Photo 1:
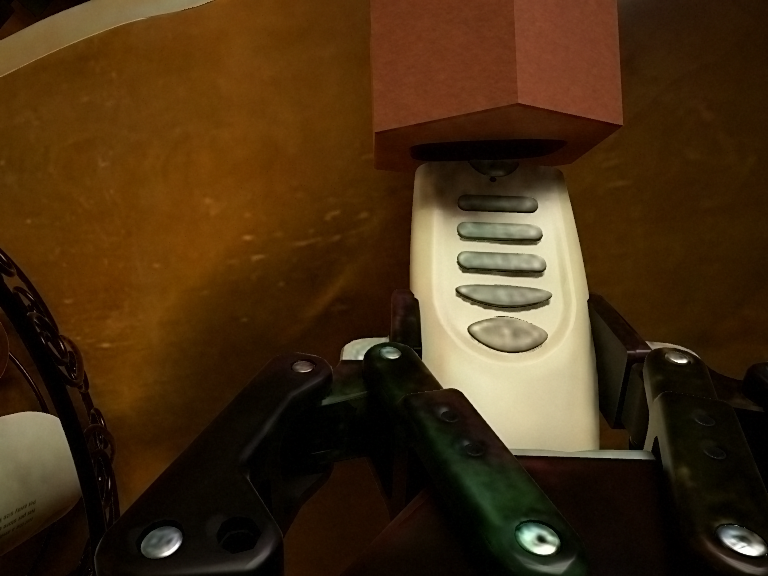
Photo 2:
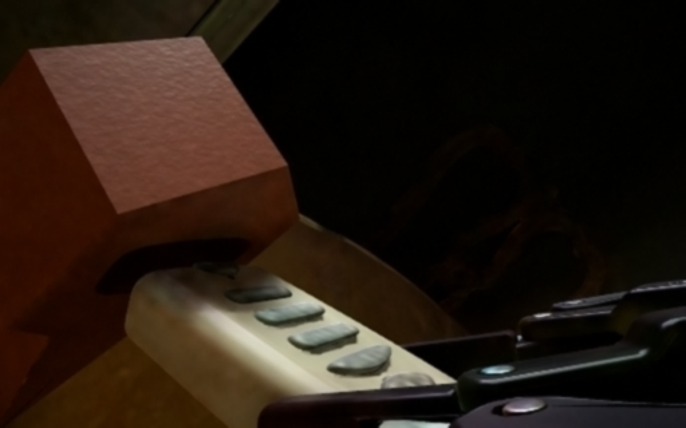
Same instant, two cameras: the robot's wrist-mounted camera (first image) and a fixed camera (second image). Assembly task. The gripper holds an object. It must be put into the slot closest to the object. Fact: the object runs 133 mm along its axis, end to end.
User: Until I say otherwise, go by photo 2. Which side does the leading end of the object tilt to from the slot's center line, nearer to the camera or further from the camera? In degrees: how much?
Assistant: 22 degrees further

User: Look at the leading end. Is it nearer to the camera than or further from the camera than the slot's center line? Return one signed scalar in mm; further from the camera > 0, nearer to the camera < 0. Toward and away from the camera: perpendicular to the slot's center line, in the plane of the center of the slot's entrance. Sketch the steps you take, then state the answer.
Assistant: Photo 2: leading end at (196, 296), slot at (181, 264)
Photo 1: leading end at (486, 180), slot at (485, 150)
Let g be the gap along the axis, d the offset away from photo 2's camera, and s the offset to the right in photo 2
s ≈ -0.6 mm
In photo 2 it looks 9.5 mm out along the axis: 0.94 g + 0.34 d = 9.5
In photo 1 it looks -0.1 mm across the axis (right is positive): 0.64 d + 0.76 s = -0.1
Solving: g = 9.9 mm, d = 0.6 mm
Answer: 0.6

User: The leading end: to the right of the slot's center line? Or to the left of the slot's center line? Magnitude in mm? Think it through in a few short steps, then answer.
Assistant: Leading end at (196, 296), slot at (181, 264)
Gap along the axis ≈ 9.8 mm
Pushed straight in, it lands at (180, 266)
Its miss has a component of 2.3 px to the left
Scale that way ≈ 3.79 px/mm
Offset = 2.3 / 3.79 = 0.6 mm
Answer: 0.6 mm left

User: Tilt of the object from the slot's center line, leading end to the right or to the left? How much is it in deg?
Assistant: 19 degrees left
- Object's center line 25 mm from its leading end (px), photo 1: (490, 241)
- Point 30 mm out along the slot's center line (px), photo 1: (489, 240)
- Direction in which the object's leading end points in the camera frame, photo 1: [0.03, -0.86, 0.51]
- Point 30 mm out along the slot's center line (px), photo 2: (235, 358)
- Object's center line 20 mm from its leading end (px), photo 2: (249, 333)
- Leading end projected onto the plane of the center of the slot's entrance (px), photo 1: (485, 151)
